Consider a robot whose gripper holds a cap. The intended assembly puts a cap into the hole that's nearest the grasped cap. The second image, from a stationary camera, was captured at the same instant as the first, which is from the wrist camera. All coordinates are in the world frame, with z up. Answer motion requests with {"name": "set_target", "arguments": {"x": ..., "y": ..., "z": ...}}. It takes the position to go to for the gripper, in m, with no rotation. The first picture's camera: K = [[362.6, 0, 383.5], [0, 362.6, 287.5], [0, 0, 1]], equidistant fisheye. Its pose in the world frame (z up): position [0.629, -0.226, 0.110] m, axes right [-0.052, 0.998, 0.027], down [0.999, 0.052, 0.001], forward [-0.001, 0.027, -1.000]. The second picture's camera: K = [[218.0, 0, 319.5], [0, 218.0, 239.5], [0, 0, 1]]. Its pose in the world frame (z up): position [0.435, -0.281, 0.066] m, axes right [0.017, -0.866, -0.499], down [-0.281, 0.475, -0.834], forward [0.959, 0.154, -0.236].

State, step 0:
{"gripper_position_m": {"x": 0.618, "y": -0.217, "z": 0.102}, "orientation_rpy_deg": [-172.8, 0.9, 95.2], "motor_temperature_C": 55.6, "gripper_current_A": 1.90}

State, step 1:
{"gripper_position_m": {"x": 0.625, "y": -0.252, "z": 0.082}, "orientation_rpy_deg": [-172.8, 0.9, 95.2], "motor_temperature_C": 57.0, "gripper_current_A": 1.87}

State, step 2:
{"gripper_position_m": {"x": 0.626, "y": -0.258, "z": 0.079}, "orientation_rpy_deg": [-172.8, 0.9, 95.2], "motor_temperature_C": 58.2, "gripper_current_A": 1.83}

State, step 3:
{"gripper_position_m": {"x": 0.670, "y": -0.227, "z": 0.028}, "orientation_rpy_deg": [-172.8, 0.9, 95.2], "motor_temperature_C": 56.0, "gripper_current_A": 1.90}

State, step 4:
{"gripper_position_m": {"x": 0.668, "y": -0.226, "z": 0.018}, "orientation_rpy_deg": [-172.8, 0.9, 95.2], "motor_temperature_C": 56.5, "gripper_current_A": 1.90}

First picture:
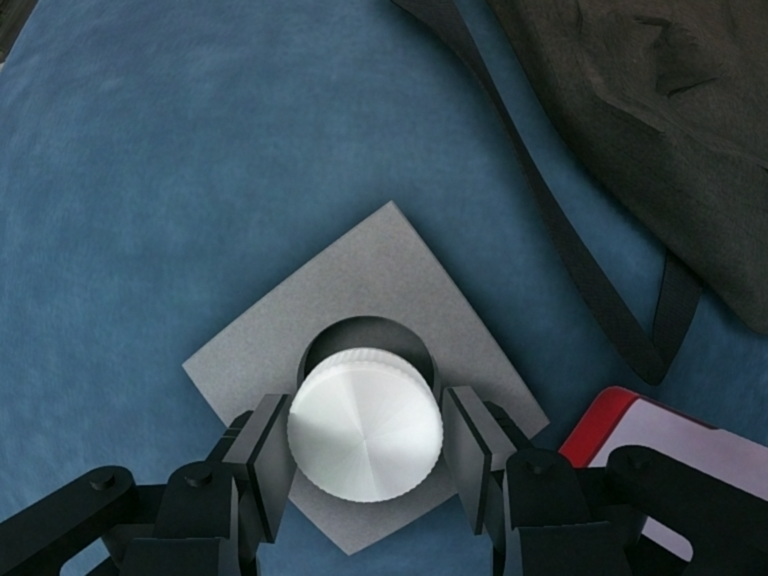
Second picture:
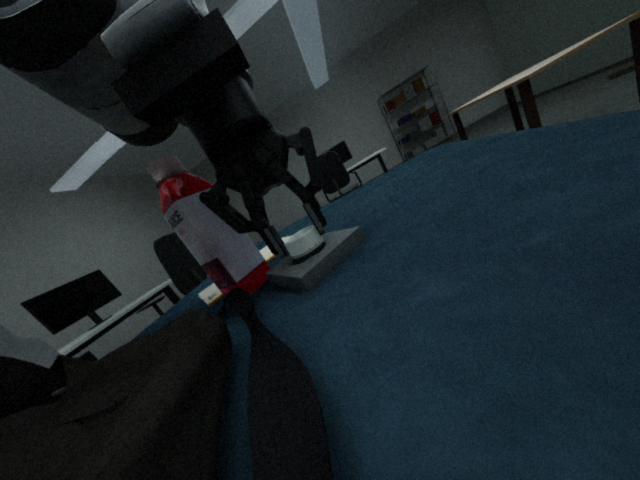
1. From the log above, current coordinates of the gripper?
{"x": 0.668, "y": -0.226, "z": 0.018}
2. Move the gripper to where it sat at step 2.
{"name": "set_target", "arguments": {"x": 0.626, "y": -0.258, "z": 0.079}}
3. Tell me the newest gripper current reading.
1.90 A
